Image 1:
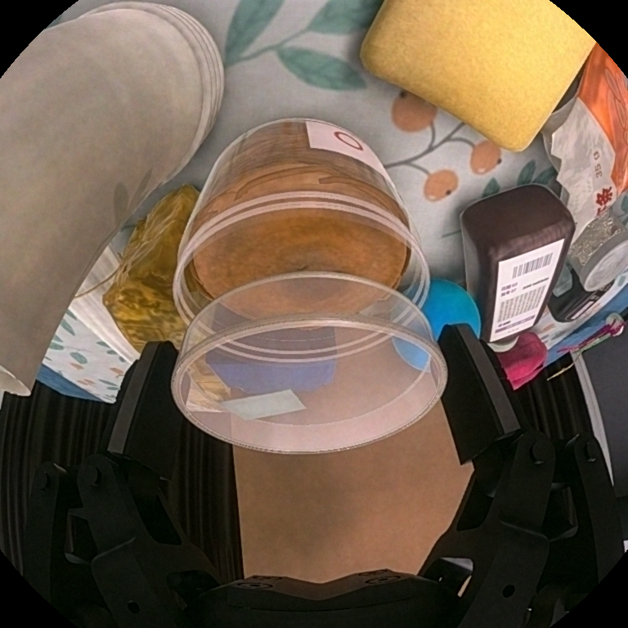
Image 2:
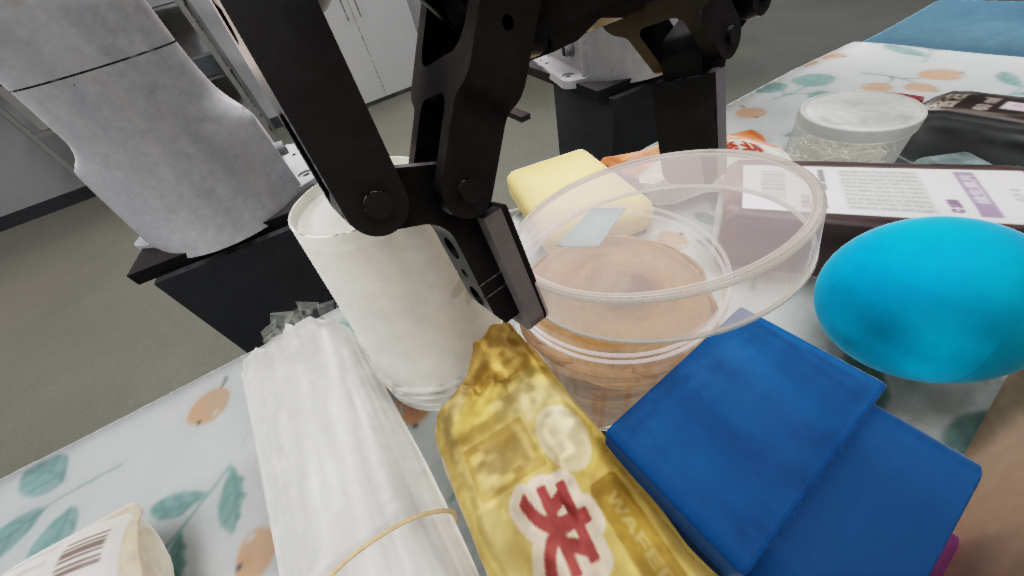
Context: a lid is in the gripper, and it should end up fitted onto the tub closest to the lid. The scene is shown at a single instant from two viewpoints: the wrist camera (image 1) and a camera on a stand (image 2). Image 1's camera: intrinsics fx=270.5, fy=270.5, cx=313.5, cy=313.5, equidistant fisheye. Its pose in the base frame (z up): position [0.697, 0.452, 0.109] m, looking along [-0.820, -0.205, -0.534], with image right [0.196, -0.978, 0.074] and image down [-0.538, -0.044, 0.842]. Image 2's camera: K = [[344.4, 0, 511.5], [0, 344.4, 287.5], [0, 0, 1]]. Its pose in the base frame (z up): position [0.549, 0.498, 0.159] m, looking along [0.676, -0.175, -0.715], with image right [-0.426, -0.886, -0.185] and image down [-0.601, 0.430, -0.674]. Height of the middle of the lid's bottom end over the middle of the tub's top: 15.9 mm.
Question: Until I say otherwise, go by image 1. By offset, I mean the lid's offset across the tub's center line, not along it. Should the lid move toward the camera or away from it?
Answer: toward
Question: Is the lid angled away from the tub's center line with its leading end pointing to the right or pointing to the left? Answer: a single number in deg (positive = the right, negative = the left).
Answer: 1
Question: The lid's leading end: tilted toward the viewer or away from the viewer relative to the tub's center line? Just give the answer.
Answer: away
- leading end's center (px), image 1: (309, 376)
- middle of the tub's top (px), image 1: (303, 313)
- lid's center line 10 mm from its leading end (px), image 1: (310, 402)
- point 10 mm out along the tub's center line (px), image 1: (304, 341)
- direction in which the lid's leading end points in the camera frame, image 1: [-0.06, -0.69, 0.72]
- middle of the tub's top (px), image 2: (611, 264)
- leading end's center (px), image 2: (647, 247)
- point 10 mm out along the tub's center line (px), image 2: (611, 244)
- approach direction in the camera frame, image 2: [0.19, 0.67, 0.72]
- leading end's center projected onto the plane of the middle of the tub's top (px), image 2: (642, 281)
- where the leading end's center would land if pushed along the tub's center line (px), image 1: (306, 334)
